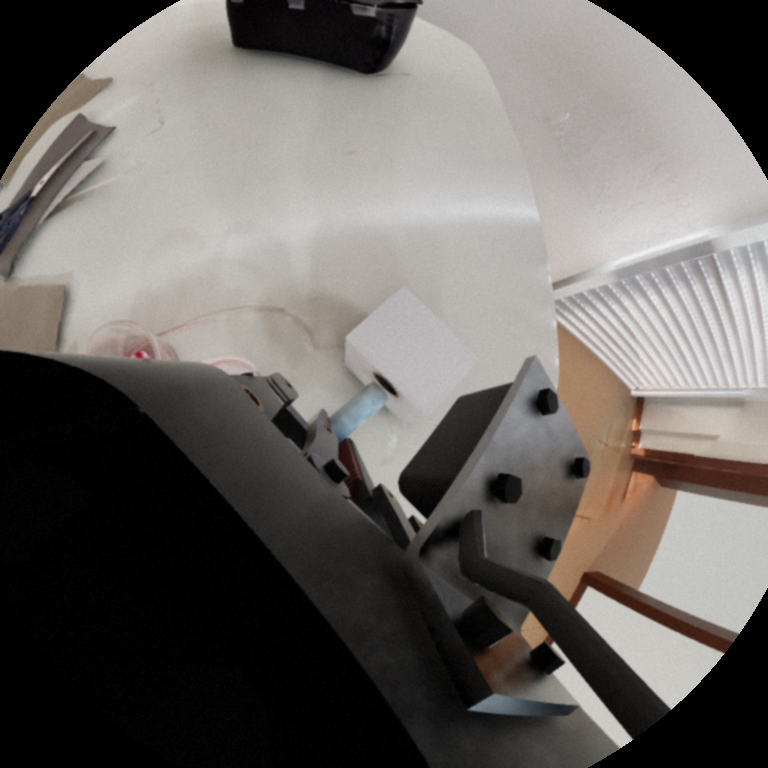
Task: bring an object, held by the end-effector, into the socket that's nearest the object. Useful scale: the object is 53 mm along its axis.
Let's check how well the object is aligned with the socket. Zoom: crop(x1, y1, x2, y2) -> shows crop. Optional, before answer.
crop(320, 350, 420, 450)
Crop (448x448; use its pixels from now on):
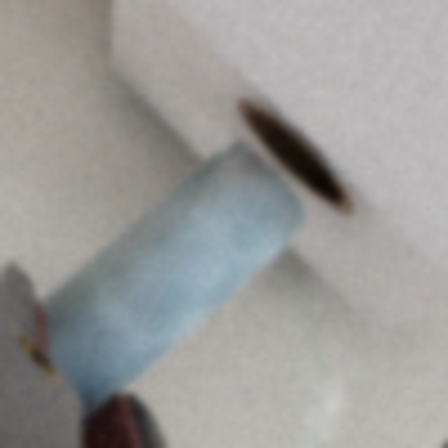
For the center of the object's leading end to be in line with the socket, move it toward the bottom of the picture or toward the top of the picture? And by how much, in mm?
up, 0.1 mm
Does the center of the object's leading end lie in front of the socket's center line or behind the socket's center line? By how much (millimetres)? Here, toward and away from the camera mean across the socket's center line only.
Unclear from this view: somewhere between 2.0 mm in front and 10.0 mm behind. I'd look again from closer, or from another side.
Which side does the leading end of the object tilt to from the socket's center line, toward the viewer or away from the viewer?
toward
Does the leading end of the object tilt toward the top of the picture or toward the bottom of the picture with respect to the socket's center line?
down
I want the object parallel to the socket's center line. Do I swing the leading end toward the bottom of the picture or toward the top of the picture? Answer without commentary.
up
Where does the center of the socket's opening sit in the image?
[295, 157]
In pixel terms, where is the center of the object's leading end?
[276, 177]
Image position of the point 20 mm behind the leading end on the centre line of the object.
[163, 275]
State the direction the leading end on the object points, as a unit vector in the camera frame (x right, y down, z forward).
[0.75, -0.65, 0.15]
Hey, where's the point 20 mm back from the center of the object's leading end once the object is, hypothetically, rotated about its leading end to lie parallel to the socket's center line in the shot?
[170, 282]
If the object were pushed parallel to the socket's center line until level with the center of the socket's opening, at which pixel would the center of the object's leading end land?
[289, 164]
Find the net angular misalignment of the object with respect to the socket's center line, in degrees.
5°
